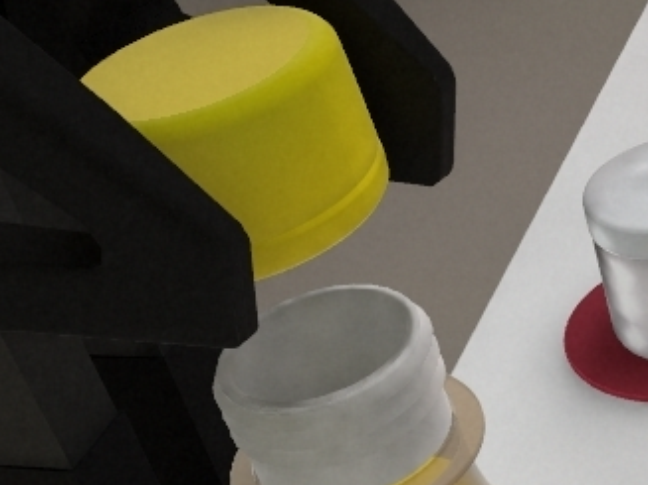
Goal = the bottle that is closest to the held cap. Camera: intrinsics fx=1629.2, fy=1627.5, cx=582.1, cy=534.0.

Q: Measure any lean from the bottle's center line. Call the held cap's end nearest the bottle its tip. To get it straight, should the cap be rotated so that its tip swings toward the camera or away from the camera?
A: Away from the camera

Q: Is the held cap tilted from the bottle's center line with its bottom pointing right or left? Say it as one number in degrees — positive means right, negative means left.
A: 1

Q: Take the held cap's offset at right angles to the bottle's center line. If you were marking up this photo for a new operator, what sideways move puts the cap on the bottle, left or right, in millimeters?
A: Right, 1.4 mm

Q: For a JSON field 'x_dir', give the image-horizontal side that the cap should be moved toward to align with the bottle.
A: right

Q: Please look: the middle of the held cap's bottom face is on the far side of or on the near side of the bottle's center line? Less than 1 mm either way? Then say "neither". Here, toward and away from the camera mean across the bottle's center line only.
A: near side

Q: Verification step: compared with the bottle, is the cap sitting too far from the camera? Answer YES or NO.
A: NO

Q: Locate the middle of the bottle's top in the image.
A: (317, 344)

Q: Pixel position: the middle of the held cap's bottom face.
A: (253, 215)

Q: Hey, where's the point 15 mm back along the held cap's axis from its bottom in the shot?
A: (203, 88)

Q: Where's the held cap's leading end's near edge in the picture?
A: (277, 277)

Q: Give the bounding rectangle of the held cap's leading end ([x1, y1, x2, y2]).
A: [117, 143, 391, 295]

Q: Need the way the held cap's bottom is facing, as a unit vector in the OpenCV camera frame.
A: [0.22, 0.75, 0.63]

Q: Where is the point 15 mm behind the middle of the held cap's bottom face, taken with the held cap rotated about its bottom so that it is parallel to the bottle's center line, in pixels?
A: (205, 89)

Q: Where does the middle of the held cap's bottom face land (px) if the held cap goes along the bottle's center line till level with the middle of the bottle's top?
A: (309, 357)

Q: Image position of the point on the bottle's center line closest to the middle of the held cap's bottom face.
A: (263, 202)
